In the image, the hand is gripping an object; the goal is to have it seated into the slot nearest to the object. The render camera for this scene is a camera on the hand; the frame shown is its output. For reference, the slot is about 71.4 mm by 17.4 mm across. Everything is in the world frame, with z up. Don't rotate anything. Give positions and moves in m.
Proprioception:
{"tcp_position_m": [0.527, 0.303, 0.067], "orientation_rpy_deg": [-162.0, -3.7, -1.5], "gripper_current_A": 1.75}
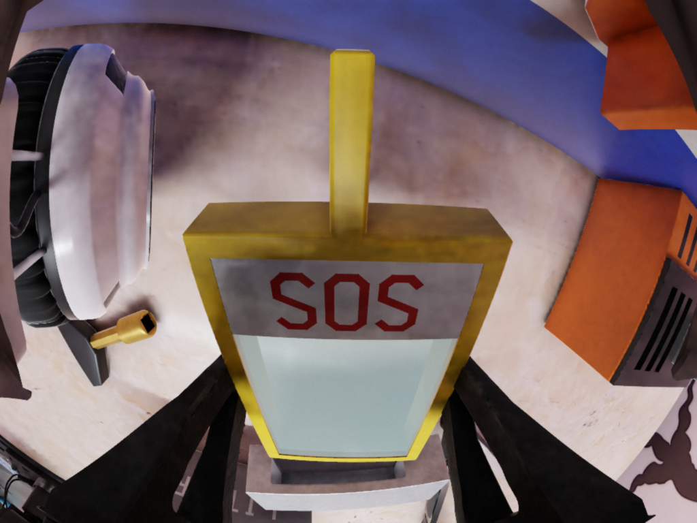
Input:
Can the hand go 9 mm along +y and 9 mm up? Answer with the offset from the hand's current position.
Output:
[0.000, 0.009, 0.009]
